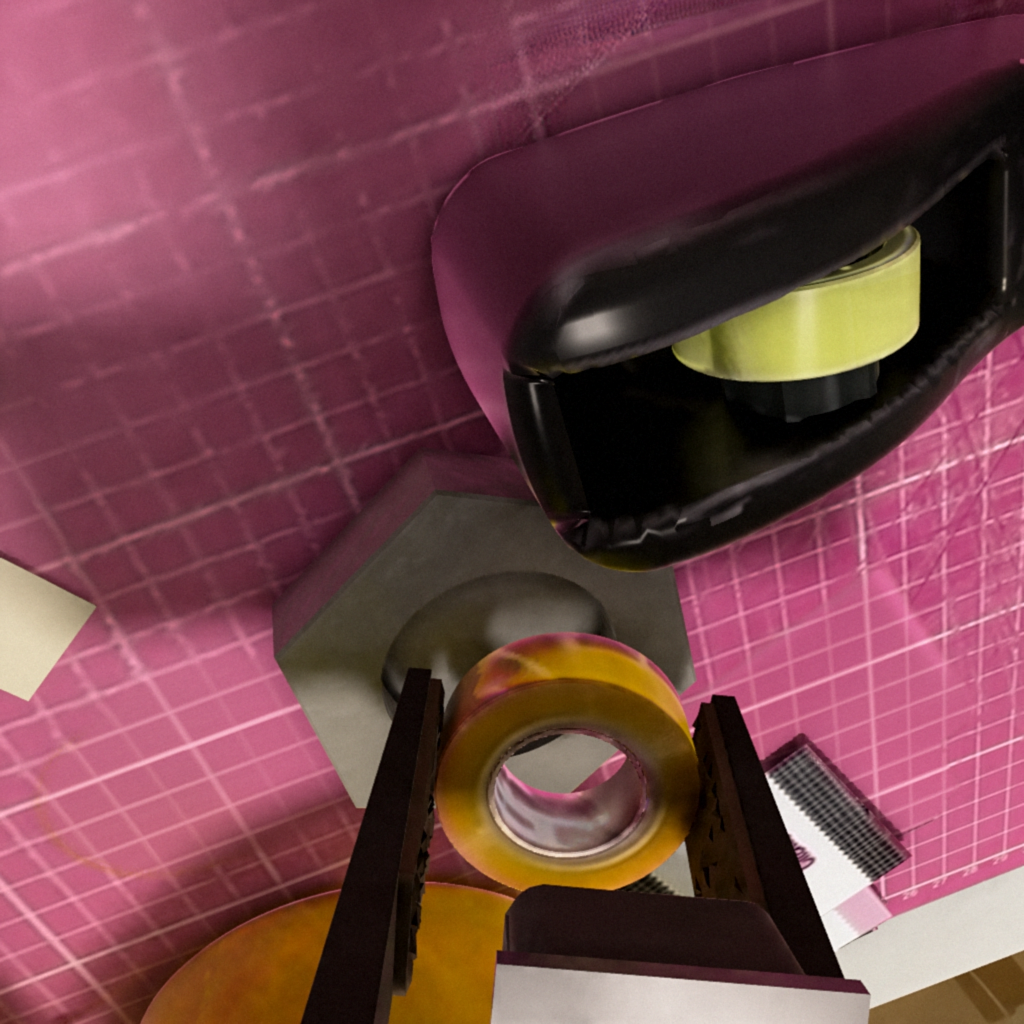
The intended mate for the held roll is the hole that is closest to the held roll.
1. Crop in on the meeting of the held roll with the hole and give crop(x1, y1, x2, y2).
crop(190, 430, 720, 960)
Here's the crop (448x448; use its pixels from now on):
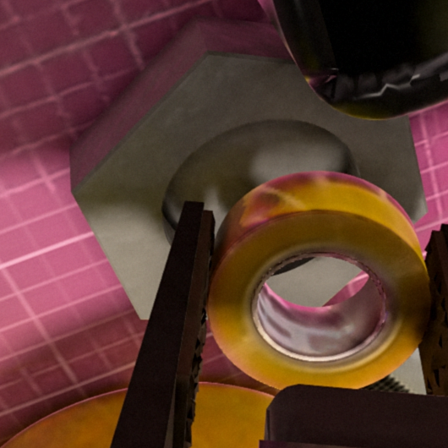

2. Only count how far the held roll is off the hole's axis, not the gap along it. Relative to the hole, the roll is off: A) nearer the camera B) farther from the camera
B

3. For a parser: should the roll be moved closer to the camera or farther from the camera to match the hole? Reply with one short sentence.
It should be moved closer to the camera.

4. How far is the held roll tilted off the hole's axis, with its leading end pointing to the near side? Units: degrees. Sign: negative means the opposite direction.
-12.2

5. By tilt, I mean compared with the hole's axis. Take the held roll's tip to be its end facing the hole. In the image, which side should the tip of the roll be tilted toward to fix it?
Left

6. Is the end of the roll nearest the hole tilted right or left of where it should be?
right

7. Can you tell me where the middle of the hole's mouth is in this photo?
(263,204)

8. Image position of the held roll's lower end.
(316,260)

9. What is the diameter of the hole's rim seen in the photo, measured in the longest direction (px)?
204 px

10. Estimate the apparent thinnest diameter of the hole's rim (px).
153 px

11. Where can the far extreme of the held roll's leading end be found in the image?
(340,340)

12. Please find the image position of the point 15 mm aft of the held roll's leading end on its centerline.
(319,305)

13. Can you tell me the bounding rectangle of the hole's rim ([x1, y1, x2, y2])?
[162, 119, 361, 279]

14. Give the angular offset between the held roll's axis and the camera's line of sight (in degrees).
36.0°

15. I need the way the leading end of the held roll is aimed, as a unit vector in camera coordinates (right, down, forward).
[0.01, -0.38, 0.92]

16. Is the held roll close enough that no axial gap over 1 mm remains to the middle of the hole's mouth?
No

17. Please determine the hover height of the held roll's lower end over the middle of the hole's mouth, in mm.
18 mm

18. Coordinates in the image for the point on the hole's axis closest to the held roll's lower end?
(282,258)

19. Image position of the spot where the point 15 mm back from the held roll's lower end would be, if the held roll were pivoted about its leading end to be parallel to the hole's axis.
(336,312)

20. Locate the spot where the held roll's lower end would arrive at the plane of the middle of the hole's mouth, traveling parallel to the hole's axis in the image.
(294,206)

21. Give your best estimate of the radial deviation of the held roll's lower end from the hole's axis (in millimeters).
8 mm
